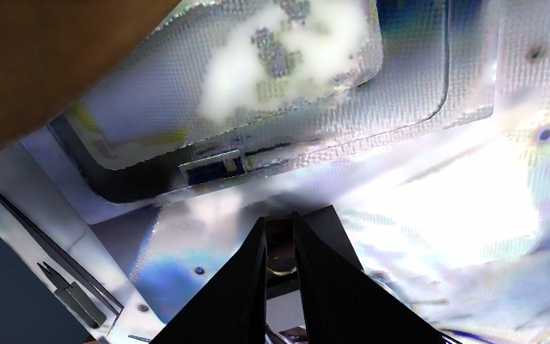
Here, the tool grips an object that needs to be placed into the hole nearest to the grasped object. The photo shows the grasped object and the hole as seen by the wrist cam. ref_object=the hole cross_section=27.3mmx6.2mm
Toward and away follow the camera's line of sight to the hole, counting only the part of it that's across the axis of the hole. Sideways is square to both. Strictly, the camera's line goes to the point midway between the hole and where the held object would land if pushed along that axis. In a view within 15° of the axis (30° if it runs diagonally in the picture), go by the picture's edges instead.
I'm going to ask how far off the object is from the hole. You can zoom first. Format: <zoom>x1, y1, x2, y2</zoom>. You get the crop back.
<zoom>190, 194, 340, 344</zoom>
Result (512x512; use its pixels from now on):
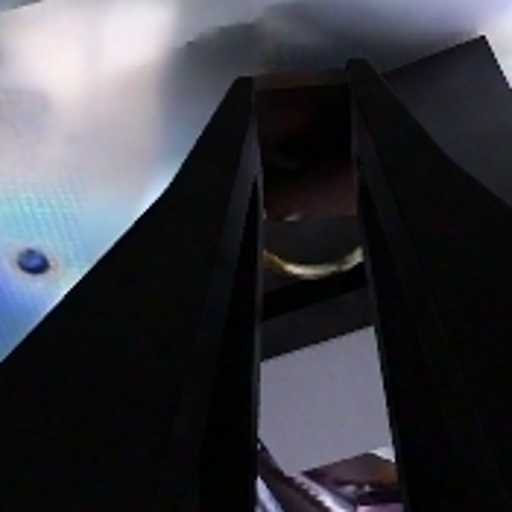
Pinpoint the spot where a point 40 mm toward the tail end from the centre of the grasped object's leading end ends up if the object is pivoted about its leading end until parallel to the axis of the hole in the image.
(217, 111)
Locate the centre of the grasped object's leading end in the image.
(316, 276)
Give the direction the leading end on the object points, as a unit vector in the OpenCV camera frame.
[0.07, 0.88, 0.47]
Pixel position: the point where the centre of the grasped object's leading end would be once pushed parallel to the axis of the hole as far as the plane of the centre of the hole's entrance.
(322, 287)
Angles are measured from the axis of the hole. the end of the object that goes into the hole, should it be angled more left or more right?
right
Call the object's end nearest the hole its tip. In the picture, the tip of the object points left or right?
left
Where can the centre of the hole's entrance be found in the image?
(322, 287)
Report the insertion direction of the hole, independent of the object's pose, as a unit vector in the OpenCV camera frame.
[0.43, 0.85, 0.32]
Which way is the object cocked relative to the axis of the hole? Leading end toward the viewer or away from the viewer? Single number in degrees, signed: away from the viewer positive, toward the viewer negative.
15
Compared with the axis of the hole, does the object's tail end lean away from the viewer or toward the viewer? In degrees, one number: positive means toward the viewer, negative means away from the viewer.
15
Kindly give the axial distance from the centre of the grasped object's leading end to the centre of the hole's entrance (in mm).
3.0 mm
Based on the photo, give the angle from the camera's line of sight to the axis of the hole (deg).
46 deg
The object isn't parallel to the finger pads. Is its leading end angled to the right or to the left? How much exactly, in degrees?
right, 1 deg
